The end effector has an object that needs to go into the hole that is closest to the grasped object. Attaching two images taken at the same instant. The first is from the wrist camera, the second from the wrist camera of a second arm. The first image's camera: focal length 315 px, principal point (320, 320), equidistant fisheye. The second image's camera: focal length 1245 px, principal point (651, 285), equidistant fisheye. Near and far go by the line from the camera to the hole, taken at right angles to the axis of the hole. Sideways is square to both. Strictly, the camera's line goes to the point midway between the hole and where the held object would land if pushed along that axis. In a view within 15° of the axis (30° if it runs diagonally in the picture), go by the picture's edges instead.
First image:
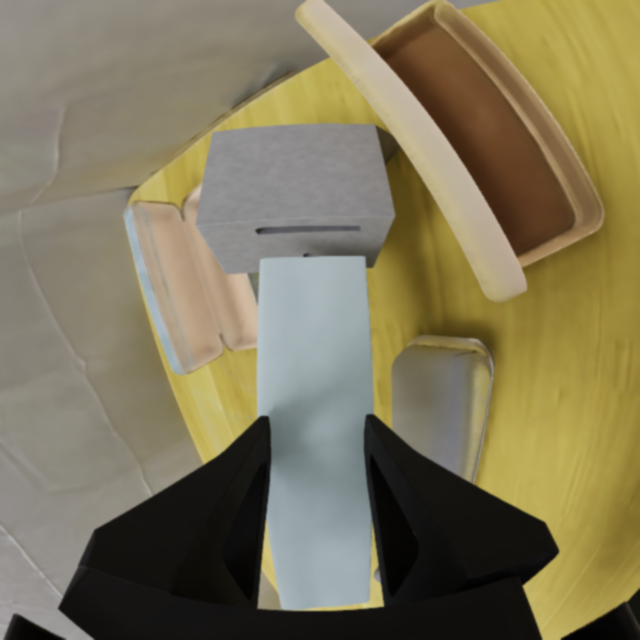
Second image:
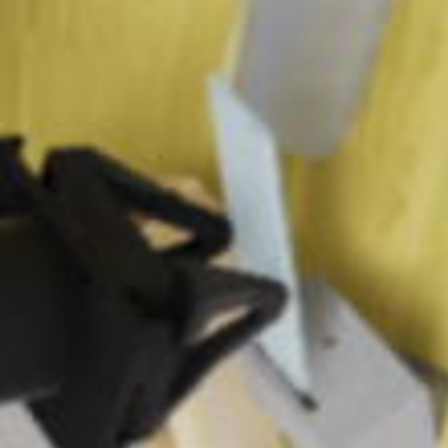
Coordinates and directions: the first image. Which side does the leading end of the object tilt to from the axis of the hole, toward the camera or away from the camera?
Toward
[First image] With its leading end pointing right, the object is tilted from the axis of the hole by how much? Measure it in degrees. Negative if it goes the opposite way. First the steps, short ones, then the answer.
Leading end at (313, 256)
50 mm back along its center line: (317, 386)
If it were straight, that would be at (320, 386)
The difference has a component of 3.1 px left
At about 2.77 px/mm, that's 3.1 / 2.77 = 1.1 mm
Its tail end leans asin(1.1 / 50) = 1° that way, so its leading end points right
So: 1
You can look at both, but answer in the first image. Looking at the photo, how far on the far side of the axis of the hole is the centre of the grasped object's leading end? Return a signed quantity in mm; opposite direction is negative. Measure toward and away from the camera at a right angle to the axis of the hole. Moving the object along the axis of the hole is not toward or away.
0.0
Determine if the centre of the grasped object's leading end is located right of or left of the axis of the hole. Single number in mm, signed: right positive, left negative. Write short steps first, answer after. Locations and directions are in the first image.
Leading end at (313, 256), hole at (308, 228)
Gap along the axis ≈ 13.3 mm
Pushed straight in, it lands at (312, 228)
Its miss has a component of 3.7 px right
Scale that way ≈ 2.43 px/mm
Offset = 3.7 / 2.43 = 1.5 mm
So: 1.5
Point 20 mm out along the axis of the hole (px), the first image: (310, 272)
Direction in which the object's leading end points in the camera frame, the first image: [-0.03, -0.99, 0.17]
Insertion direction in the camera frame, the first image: [-0.05, -0.97, 0.26]
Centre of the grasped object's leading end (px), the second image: (276, 358)
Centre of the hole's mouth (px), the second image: (284, 375)
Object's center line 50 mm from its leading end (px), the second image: (265, 289)
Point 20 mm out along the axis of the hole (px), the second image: (275, 352)
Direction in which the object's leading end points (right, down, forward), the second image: [-0.16, 0.58, 0.80]
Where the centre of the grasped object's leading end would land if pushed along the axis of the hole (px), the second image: (282, 373)
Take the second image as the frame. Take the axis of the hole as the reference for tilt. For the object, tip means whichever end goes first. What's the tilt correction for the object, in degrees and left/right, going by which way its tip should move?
5° right
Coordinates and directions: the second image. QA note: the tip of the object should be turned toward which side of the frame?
Right
